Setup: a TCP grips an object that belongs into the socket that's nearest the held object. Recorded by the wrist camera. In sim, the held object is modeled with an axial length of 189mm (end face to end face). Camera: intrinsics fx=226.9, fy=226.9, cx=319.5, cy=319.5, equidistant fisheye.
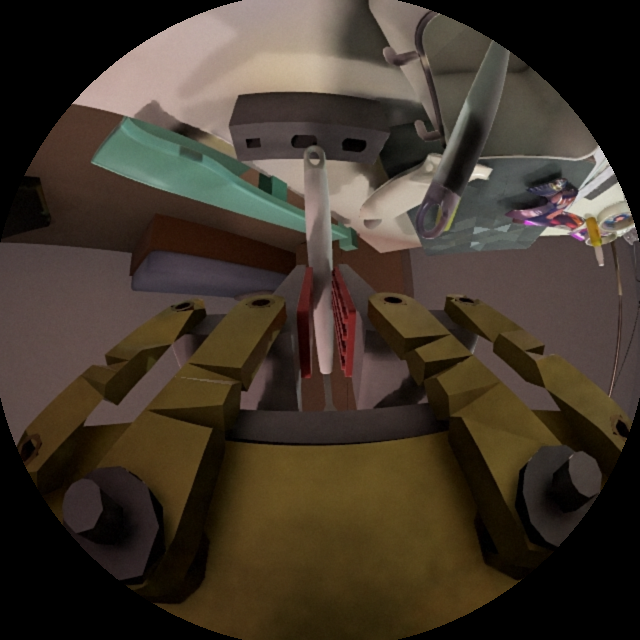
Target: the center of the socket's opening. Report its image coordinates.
(304,141)

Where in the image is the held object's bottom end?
(313,146)

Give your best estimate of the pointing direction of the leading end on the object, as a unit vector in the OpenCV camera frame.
[-0.05, -1.00, 0.02]

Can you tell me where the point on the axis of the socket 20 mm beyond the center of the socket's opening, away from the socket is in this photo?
(304,163)

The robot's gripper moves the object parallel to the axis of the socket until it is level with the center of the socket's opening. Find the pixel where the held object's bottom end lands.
(313,145)

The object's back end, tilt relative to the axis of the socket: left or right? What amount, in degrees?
right, 1°

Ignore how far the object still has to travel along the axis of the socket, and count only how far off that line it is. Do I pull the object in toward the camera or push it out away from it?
Pull it in toward the camera, 3.5 mm.

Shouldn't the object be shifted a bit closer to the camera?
Yes
